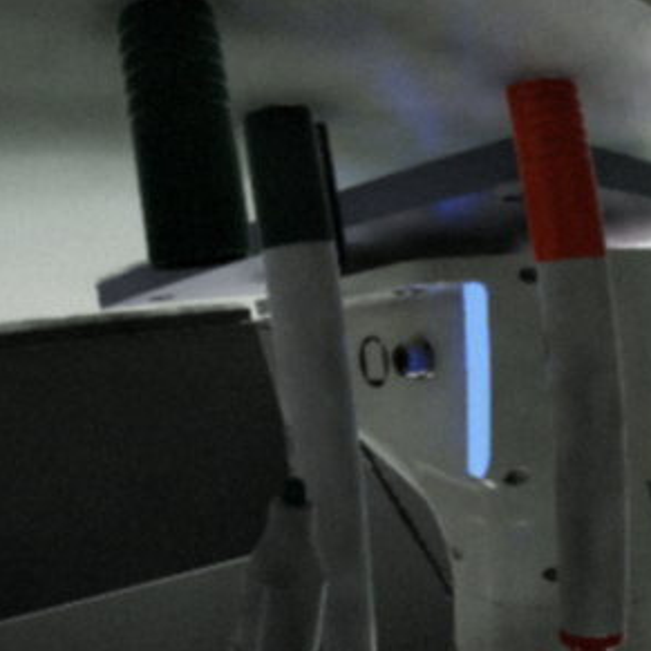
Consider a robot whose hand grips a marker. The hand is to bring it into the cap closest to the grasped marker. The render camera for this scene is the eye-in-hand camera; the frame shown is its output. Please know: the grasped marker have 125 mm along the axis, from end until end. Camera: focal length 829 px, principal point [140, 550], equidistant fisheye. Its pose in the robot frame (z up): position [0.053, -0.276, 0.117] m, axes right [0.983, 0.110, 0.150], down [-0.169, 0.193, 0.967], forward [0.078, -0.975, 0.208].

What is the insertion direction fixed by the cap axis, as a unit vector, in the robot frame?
[0.00, 0.00, -1.00]
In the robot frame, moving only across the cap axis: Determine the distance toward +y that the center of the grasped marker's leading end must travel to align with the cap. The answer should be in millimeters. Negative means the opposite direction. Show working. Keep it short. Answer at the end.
Move to the right ≈ -9.7 mm, along [0.97, 0.24, 0.00]
Move away from the viewer ≈ -1.9 mm, along [0.24, -0.97, 0.00]
y: -9.7 × 0.24 + -1.9 × -0.97 = -0.5 mm
Final answer: -0.5
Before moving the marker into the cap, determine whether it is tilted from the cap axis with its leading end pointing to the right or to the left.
Right
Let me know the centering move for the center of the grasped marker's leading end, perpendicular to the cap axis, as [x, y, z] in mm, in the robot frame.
[-9.9, -0.5, 0.0]
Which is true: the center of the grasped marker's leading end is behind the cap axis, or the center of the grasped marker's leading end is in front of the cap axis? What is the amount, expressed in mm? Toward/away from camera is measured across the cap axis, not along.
Hard to tell from this view: somewhere between 6.0 mm in front and 5.0 mm behind. I'd look again from closer, or from another side.
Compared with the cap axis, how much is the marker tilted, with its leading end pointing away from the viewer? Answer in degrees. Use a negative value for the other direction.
-11
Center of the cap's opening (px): [201, 260]
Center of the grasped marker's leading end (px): [295, 478]
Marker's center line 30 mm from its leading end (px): [278, 643]
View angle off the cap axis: 83 degrees
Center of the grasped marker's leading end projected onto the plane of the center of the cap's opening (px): [264, 253]
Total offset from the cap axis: 9.9 mm
